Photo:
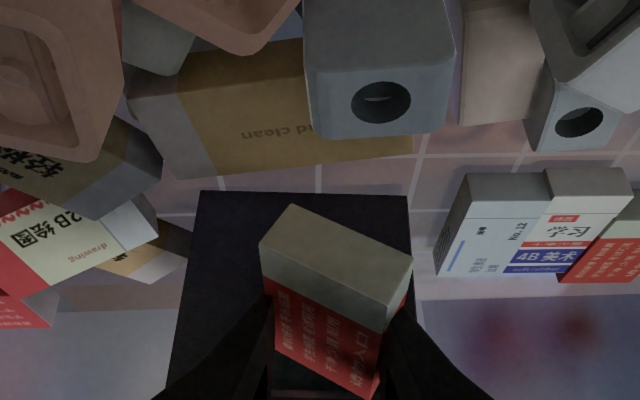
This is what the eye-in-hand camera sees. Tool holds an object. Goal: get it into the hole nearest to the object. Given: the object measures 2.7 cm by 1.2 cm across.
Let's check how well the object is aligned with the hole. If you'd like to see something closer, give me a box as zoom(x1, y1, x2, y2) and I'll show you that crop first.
zoom(220, 160, 460, 400)
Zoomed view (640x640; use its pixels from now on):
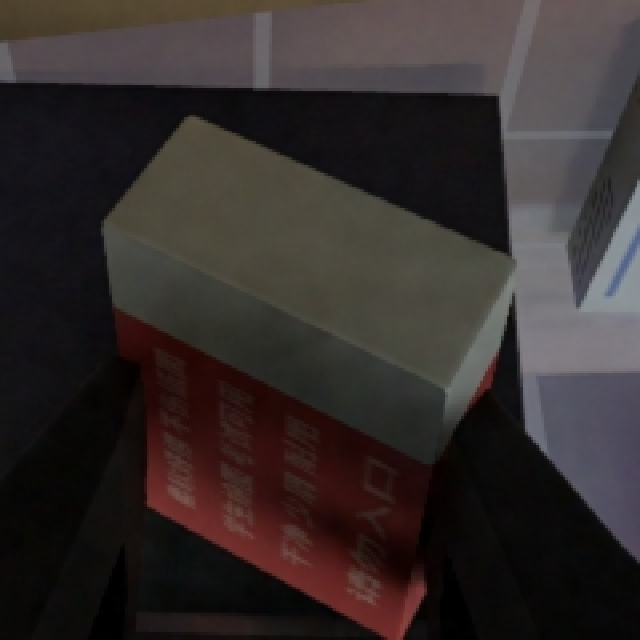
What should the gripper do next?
Tilt the object's tail end 7.0° toward the camera, pivoting on its leading end. Twist it 28.4° counterclockwise, as seen from its tail end. Then push it straight in.
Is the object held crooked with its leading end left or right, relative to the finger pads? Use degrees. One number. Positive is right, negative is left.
0.2
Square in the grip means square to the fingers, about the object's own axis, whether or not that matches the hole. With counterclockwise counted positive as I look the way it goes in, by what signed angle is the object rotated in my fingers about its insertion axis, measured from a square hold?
-28.2°
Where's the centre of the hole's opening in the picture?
(286, 533)
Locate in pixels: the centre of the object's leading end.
(295, 518)
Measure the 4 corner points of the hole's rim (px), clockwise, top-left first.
(132, 451), (442, 460), (449, 620), (120, 611)
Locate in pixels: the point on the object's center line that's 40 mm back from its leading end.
(307, 272)
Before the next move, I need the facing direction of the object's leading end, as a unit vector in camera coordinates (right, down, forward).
[0.00, 0.65, 0.76]
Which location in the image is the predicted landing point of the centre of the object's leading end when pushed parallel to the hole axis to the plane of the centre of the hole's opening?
(294, 532)
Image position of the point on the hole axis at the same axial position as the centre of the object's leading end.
(287, 519)
